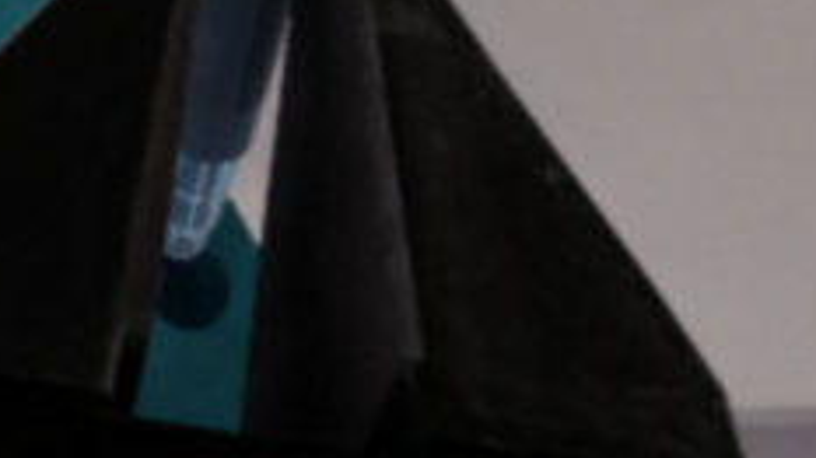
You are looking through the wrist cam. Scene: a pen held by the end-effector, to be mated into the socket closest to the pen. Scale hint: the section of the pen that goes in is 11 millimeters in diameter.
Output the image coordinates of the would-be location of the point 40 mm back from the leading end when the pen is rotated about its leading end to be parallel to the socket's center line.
(260, 132)
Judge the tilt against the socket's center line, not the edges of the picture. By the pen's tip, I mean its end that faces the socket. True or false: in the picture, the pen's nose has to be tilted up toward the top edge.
True
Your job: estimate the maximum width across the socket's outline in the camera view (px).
93 px
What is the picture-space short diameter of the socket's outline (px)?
83 px
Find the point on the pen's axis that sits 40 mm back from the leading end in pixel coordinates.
(227, 49)
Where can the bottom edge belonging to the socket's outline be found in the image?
(187, 330)
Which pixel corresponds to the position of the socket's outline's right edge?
(231, 289)
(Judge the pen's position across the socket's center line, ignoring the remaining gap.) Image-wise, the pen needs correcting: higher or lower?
Lower
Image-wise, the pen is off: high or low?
High
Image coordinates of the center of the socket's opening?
(187, 285)
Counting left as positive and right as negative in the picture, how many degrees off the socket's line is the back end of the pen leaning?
4°
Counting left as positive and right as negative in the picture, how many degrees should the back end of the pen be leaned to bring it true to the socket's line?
-4°
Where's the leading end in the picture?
(171, 270)
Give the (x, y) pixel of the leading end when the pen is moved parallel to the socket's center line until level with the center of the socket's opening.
(167, 277)
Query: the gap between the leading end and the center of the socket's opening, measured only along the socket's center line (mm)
2 mm
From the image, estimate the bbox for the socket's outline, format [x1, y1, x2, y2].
[143, 242, 231, 330]
